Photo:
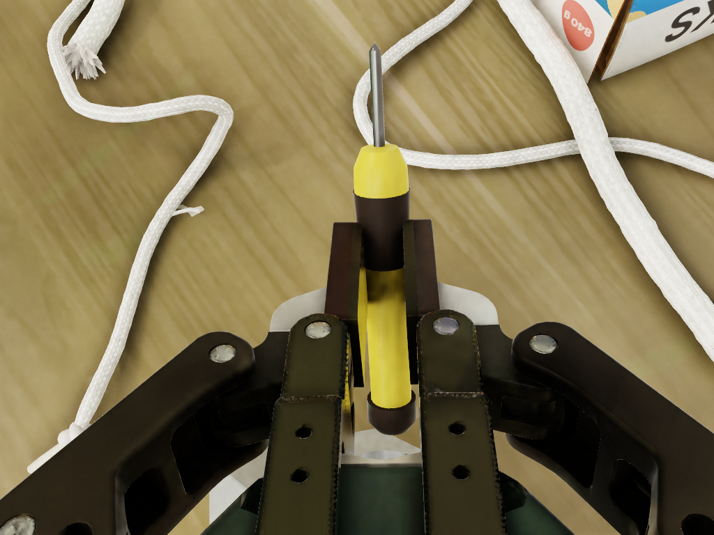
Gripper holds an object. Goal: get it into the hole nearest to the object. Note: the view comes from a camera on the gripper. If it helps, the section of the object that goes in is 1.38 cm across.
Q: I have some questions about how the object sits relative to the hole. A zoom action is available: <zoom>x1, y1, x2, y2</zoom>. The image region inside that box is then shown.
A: <zoom>220, 240, 510, 530</zoom>
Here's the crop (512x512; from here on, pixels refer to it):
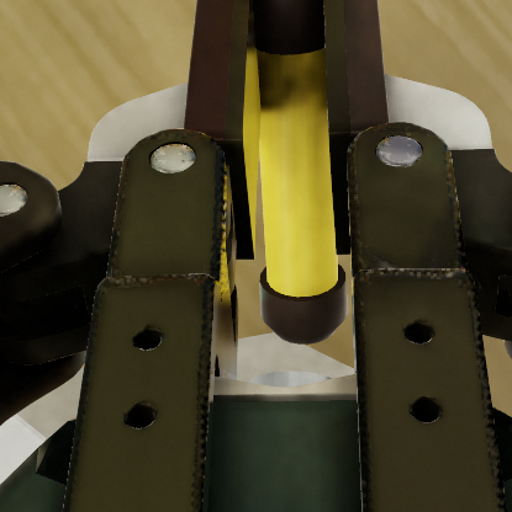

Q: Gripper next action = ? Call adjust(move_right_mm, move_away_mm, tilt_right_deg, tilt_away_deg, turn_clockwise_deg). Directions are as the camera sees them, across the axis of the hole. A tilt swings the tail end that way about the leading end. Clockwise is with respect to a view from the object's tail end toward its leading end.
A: adjust(-1.6, -2.1, 3, 17, 0)

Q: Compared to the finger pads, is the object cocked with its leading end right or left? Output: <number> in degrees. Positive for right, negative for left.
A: 0
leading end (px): (305, 326)
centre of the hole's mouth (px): (294, 387)
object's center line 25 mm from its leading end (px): (298, 187)
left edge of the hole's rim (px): (245, 385)
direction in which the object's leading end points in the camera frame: [0.06, 0.92, 0.38]
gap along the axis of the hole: 9.3 mm
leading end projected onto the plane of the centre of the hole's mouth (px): (304, 382)
